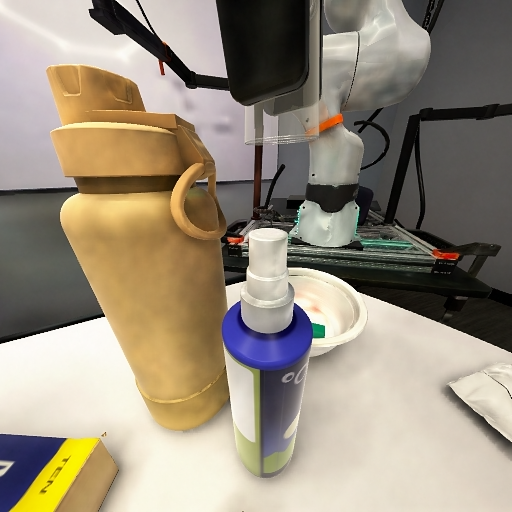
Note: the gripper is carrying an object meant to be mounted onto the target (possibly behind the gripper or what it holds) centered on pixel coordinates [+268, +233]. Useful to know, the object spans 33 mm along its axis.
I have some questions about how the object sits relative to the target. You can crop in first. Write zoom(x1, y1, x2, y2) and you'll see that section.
zoom(160, 100, 350, 290)
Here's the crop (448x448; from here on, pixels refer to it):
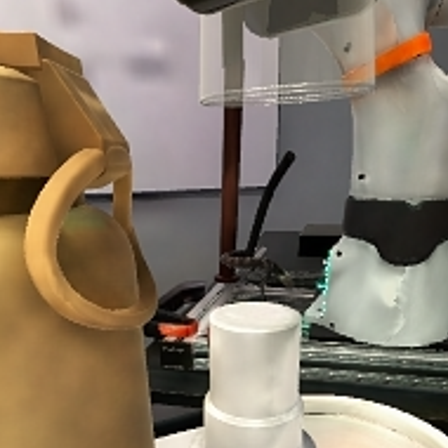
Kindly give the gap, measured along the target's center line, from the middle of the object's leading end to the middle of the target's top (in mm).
34.8 mm
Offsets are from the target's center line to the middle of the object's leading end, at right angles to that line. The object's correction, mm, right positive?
-4.3 mm
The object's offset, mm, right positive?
4.3 mm
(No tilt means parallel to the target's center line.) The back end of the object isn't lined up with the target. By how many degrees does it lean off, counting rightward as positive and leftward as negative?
-2.1°
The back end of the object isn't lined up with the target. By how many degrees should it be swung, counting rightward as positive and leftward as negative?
+2.1°
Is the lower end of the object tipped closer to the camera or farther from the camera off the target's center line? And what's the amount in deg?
farther, 3.9 degrees
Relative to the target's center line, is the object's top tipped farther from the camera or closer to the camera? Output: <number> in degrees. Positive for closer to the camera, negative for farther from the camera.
+3.9
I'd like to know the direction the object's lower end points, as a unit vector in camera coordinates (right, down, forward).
[0.06, 0.87, 0.48]
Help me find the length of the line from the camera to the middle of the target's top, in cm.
8.1 cm
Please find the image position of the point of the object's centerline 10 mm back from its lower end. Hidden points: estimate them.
x=285, y=20
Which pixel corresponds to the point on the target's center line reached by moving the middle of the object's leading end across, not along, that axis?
x=257, y=98
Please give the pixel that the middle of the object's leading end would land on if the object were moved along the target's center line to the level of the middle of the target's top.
x=277, y=310
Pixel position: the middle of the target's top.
x=255, y=314
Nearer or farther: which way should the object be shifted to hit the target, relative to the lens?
Nearer
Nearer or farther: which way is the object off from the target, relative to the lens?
Farther
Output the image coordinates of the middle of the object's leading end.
x=285, y=99
